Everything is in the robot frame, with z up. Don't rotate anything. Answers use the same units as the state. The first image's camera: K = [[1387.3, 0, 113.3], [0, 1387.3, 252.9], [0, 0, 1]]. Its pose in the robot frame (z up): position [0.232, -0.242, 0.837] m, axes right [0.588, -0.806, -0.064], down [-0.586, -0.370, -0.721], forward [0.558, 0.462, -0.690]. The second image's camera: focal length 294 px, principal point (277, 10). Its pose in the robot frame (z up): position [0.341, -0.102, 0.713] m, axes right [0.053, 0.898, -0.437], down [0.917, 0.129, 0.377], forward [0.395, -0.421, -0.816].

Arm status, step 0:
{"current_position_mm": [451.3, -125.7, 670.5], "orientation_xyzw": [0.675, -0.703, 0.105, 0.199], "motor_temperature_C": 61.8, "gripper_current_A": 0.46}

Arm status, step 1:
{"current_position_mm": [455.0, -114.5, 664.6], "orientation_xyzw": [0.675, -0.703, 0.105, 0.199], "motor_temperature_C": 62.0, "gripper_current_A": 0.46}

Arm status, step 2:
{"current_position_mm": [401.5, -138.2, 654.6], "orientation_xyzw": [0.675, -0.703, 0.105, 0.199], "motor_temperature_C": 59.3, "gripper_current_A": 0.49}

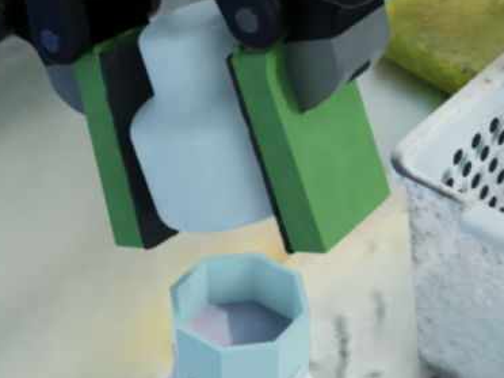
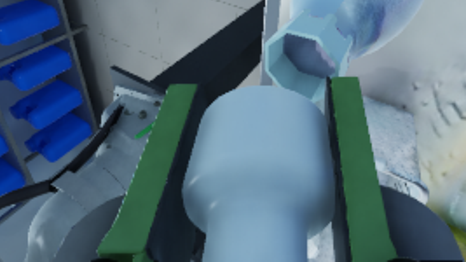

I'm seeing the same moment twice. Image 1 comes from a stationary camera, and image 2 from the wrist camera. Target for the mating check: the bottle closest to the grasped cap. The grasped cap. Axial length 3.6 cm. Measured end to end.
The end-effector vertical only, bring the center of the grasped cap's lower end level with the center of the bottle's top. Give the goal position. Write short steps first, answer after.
Now at [401.5, -138.2, 654.6]
Move by [0.0, 0.0, -26.7]
x: 401.5 + 0.0 = 401.5
y: -138.2 + 0.0 = -138.2
z: 654.6 - 26.7 = 627.9
=> [401.5, -138.2, 627.9]
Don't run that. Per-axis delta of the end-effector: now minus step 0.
[-49.8, -12.5, -15.9]
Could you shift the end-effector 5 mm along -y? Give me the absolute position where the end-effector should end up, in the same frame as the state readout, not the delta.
[401.5, -143.2, 654.6]
